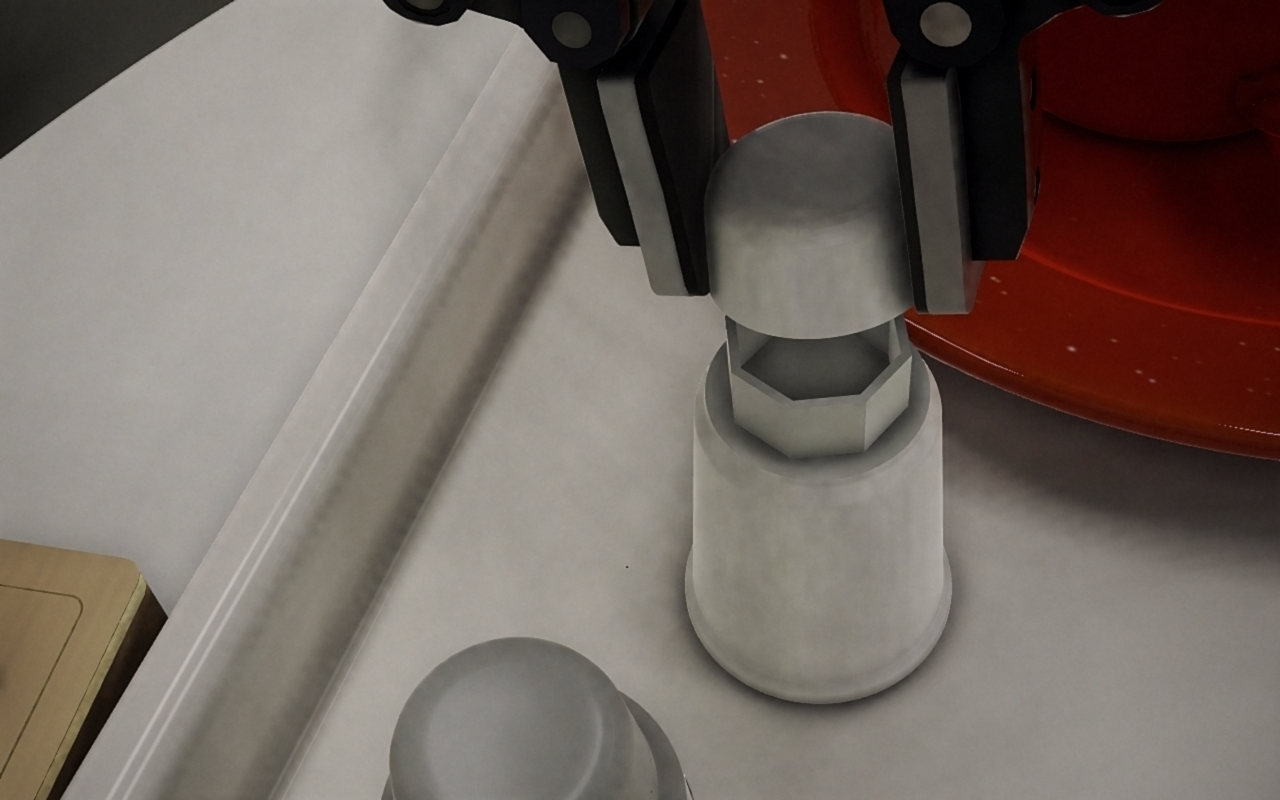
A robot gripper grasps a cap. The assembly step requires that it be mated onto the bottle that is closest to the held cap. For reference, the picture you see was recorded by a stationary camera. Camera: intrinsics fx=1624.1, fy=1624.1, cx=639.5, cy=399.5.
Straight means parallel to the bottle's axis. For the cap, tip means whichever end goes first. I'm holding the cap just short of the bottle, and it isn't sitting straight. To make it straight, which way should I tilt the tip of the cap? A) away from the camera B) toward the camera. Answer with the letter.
A

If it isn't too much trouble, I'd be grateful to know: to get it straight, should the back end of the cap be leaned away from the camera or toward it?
Toward

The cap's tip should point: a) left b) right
a

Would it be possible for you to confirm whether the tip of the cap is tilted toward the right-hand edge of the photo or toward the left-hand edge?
It is tilted toward the right-hand edge.

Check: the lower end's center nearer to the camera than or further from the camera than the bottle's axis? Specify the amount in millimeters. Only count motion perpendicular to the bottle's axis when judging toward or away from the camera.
Further, 5.0 mm

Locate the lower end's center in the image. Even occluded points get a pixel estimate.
(824, 260)

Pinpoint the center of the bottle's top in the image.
(816, 335)

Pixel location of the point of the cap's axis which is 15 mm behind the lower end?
(810, 169)

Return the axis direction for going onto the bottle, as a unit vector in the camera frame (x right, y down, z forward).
[0.09, 0.61, 0.79]

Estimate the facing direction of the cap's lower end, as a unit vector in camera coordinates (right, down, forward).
[0.19, 0.73, 0.66]

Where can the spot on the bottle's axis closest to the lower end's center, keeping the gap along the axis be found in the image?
(816, 288)

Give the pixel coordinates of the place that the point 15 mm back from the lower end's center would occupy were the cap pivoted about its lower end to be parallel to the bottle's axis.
(824, 180)

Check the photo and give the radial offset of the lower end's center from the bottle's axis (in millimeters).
5.1 mm
